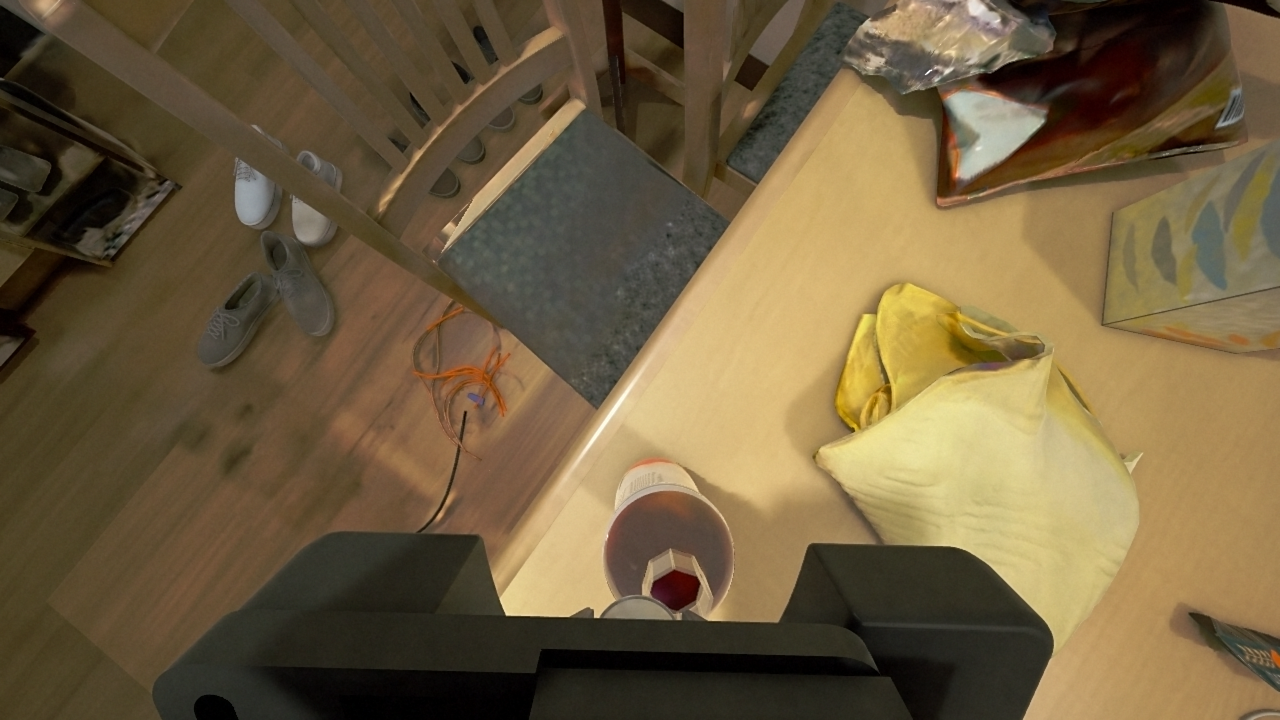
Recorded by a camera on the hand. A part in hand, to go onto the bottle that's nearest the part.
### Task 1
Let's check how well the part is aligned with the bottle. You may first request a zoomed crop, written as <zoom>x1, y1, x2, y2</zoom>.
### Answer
<zoom>500, 430, 790, 720</zoom>
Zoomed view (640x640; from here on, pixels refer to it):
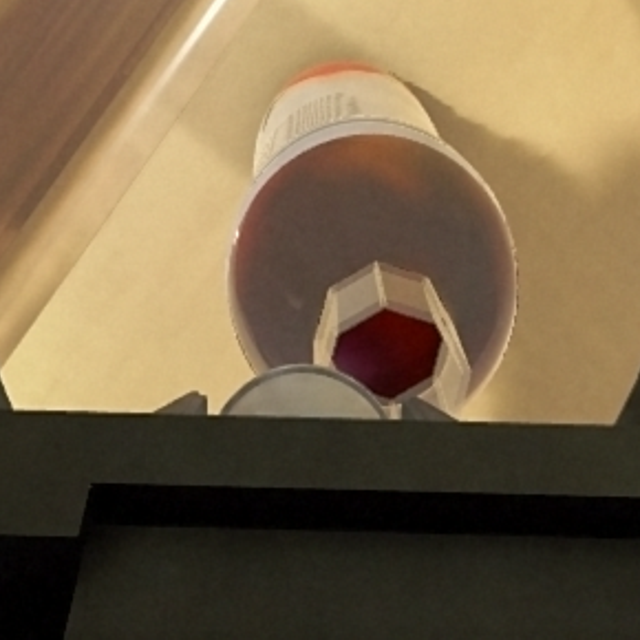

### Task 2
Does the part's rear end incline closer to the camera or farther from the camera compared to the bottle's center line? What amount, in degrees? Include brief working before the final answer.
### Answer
If it were straight, the part would be seen about 26° from end-on
It's seen about 19° from end-on
Its rear end leans 26 - 19 = 7° closer to the camera, so its leading end points farther from the camera
=> Closer, 7°

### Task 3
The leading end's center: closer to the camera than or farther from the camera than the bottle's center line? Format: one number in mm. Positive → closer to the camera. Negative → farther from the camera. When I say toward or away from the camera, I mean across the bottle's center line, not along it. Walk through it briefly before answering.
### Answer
Leading end at (302, 475), bottle at (392, 380)
Gap along the axis ≈ 5.7 mm
Pushed straight on, it lands at (303, 456)
Its miss has a component of 68.4 px farther from the camera
Scale that way ≈ 6.54 px/mm
Offset = 68.4 / 6.54 = 10.5 mm
=> -10.5

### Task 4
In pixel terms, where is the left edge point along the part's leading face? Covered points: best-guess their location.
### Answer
(201, 483)

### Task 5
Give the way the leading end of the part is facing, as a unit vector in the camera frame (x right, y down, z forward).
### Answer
[0.00, 0.25, 0.97]

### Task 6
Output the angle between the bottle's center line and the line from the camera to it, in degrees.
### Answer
22°

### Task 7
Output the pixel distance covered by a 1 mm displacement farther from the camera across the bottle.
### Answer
6.5
